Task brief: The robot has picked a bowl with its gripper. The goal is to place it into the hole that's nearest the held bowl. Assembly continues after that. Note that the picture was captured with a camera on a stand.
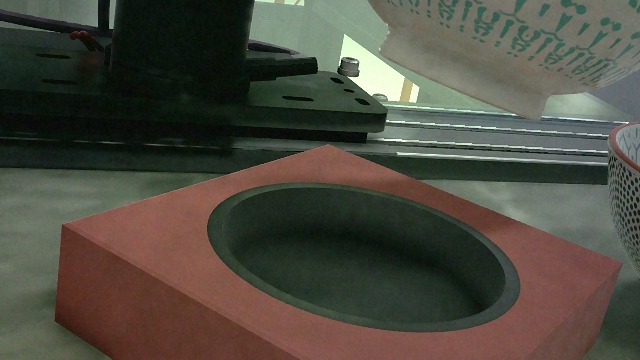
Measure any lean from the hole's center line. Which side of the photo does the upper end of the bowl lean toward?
The right.

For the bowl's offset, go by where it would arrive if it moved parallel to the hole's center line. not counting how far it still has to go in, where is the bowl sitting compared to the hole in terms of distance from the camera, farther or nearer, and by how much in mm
farther, 40.0 mm

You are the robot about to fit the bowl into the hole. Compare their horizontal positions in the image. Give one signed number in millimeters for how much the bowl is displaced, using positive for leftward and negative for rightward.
-16.0 mm

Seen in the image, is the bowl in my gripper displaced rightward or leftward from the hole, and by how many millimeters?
Rightward, 16.0 mm

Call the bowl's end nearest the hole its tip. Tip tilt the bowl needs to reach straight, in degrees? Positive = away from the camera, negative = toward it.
+10°

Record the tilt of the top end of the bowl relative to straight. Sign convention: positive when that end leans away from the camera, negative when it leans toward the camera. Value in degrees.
10°

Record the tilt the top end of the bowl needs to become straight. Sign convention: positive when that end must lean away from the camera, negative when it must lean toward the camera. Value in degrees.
-10°
